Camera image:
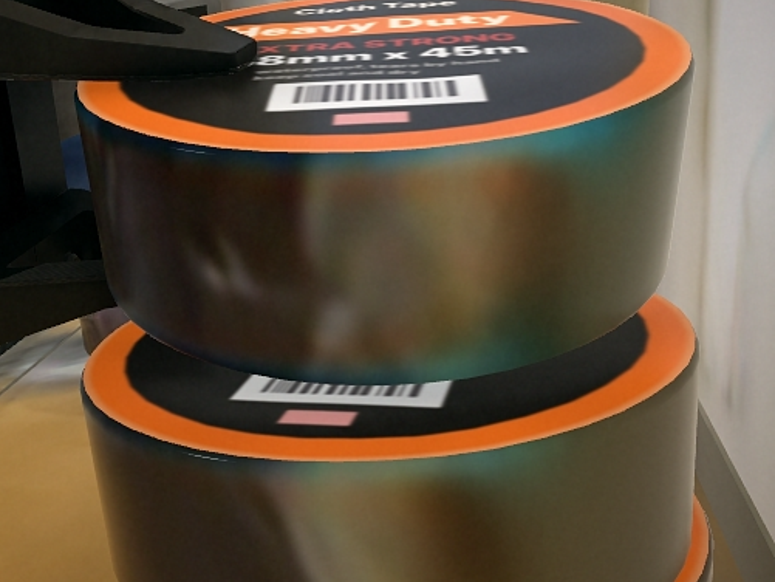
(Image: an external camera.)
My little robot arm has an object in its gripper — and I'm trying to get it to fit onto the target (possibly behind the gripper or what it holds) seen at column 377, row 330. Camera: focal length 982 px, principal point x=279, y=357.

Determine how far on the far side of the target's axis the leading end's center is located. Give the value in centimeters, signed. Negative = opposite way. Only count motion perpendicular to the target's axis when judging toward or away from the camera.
2.38

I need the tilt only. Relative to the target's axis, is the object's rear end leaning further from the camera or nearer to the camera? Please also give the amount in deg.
Nearer, 11°

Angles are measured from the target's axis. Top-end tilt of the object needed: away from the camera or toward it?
The top end needs tilting 11° away from the camera.

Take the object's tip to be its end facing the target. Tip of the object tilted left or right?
Left

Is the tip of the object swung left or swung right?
It's swung left.

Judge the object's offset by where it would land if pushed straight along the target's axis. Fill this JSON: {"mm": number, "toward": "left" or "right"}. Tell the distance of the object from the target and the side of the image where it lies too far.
{"mm": 1.4, "toward": "right"}
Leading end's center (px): x=377, y=240
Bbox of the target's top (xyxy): [81, 254, 695, 460]
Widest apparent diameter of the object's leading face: 558 px
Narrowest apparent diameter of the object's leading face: 240 px
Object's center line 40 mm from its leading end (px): x=372, y=73
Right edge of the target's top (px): x=683, y=308
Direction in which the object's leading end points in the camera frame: [0.08, 0.86, 0.51]
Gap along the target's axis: 1.49 cm
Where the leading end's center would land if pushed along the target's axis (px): x=381, y=299
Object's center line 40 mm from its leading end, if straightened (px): x=366, y=68
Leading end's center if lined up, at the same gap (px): x=373, y=265
